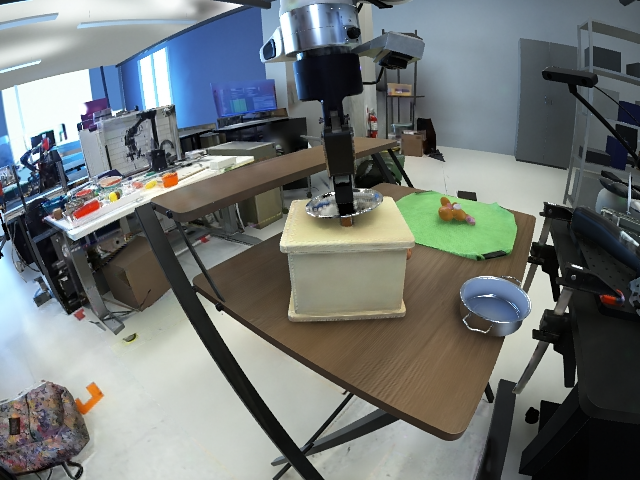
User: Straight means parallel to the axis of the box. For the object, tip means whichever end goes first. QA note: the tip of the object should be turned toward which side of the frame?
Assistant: Left
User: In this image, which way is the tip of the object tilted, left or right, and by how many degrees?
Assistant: Right, 7 degrees
